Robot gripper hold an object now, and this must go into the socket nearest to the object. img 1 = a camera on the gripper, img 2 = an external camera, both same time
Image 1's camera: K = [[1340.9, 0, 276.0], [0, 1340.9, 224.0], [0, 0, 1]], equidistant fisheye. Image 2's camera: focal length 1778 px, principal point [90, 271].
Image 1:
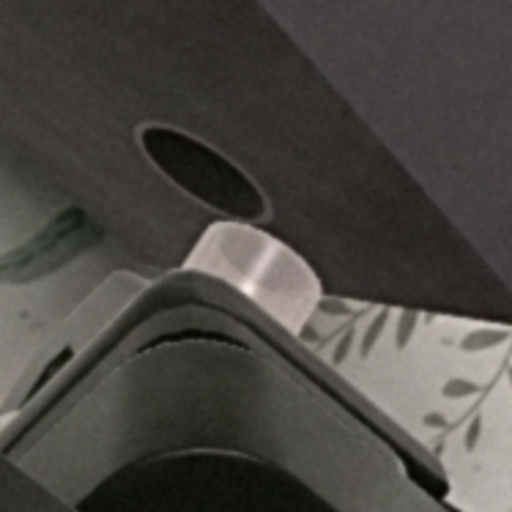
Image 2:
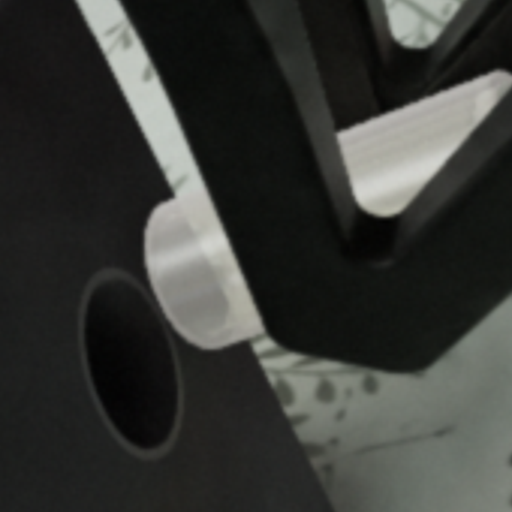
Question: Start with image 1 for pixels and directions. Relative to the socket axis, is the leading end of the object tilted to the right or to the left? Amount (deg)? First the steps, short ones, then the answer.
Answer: Leading end at [264, 263]
10 mm back along its center line: [220, 332]
If it were straight, that would be at [218, 334]
The difference has a component of 0.3 px to the right
At about 8.89 px/mm, that's 0.3 / 8.89 = 0.0 mm
Its rear end leans asin(0.0 / 10) = 0° that way
So: 0°

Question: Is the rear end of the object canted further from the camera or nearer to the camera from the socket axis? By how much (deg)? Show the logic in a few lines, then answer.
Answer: If it were straight, the object would be seen about 72° from end-on
It's seen about 66° from end-on
Its rear end leans 72 - 66 = 6° nearer to the camera, so its leading end points further from the camera
So: nearer, 6°

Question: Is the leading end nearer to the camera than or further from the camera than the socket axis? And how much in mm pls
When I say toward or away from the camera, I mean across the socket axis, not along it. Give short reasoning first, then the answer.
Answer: Image 1: leading end at [264, 263], socket at [202, 174]
Image 2: leading end at [190, 275], socket at [132, 362]
Let g be the gap along the axis, d the offset away from image 1's camera, and s the offset to the right in image 1
s ≈ 11.4 mm
In image 1 it looks 4.5 mm out along the axis: 0.94 g + 0.33 d - 0.01 s = 4.5
In image 2 it looks -6.8 mm across the axis (down is positive): 0.54 d - 0.84 s = -6.8
Solving: g = 3.1 mm, d = 5.1 mm
So: further, 5.1 mm

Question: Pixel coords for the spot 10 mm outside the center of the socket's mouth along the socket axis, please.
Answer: [154, 245]

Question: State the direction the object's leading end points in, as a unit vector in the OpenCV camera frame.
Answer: [0.49, -0.76, 0.43]

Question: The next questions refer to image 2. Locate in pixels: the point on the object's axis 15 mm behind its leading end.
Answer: [321, 227]

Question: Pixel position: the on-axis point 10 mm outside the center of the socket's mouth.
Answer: [226, 337]

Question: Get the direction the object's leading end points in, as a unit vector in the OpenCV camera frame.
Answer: [-0.78, 0.30, 0.55]

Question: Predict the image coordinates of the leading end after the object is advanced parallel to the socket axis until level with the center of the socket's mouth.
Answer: [164, 283]

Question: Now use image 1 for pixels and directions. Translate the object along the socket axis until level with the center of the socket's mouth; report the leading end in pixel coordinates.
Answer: [277, 242]
